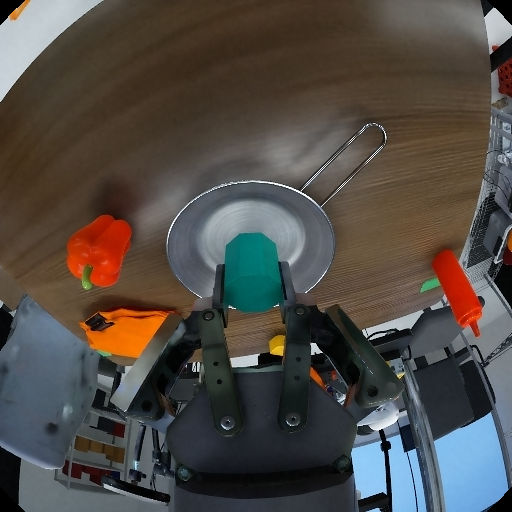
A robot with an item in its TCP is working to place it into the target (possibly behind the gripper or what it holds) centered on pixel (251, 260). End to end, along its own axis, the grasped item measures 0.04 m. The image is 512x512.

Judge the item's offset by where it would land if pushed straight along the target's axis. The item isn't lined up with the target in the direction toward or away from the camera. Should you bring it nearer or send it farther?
Farther
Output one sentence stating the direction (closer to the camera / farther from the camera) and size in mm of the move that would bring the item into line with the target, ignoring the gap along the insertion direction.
Move it 12.2 mm farther from the camera.
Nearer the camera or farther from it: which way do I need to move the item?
Farther from it.
